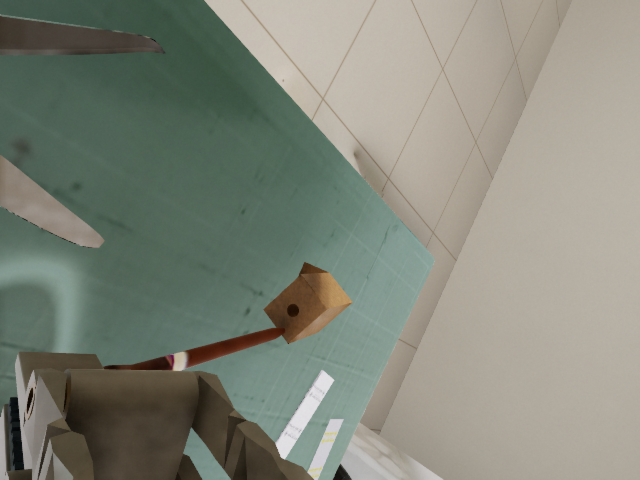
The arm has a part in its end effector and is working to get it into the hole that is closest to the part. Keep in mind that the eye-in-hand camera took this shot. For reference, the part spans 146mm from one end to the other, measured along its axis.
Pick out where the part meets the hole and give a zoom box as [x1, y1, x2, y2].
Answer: [240, 290, 340, 390]
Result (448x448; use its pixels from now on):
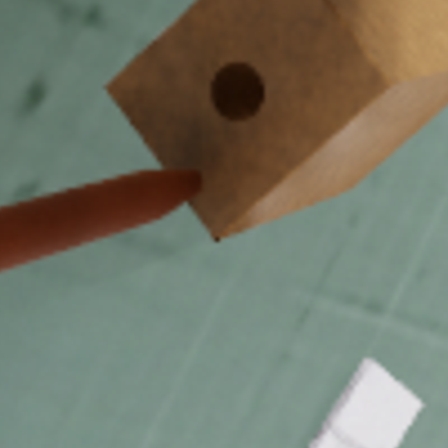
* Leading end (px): (191, 182)
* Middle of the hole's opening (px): (237, 91)
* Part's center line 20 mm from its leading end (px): (118, 205)
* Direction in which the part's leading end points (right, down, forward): [0.36, 0.05, 0.93]
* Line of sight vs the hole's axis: 26°
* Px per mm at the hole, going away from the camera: 6.9
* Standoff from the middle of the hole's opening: 0.12 cm
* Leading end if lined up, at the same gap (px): (233, 92)
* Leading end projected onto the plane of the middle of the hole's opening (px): (195, 181)
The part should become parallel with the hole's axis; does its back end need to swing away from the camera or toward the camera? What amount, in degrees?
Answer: 1° away
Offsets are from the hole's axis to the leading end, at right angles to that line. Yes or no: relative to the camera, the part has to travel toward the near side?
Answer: Yes
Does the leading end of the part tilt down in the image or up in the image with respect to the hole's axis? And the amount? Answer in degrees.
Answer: 0°
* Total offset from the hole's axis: 1.33 cm
